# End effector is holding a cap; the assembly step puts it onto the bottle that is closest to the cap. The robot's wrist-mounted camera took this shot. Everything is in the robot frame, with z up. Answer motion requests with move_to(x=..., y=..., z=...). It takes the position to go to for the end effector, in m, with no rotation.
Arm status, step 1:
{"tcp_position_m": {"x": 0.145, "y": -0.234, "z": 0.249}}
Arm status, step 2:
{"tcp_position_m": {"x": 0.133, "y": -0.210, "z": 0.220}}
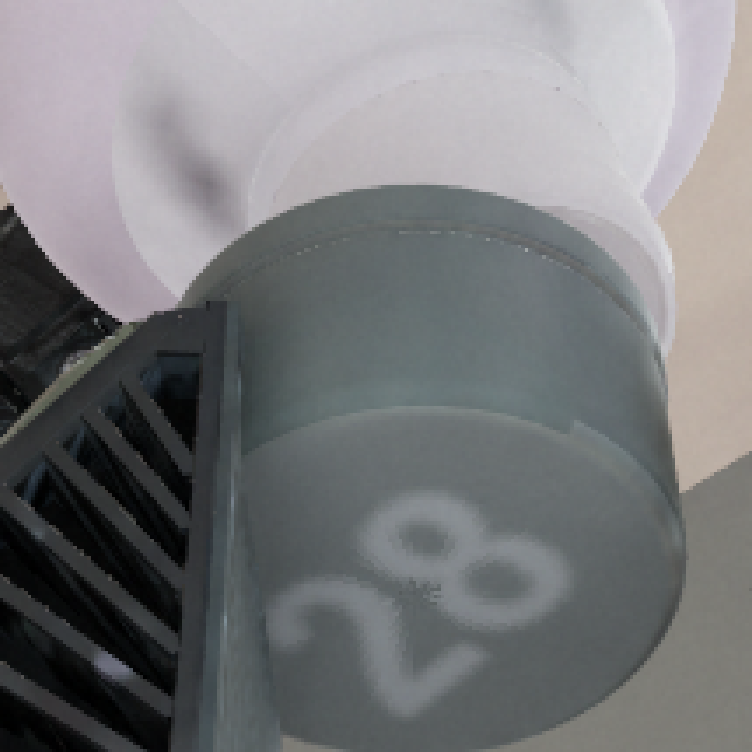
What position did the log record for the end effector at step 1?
{"x": 0.145, "y": -0.234, "z": 0.249}

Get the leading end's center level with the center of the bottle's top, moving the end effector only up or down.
move_to(x=0.133, y=-0.210, z=0.216)

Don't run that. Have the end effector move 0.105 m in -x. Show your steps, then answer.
Now at {"x": 0.133, "y": -0.210, "z": 0.220}
Move by {"x": -0.105, "y": 0.000, "z": 0.000}
x: 0.133 - 0.105 = 0.028
y: -0.210 + 0.000 = -0.210
z: 0.220 + 0.000 = 0.220
So: move_to(x=0.028, y=-0.210, z=0.220)
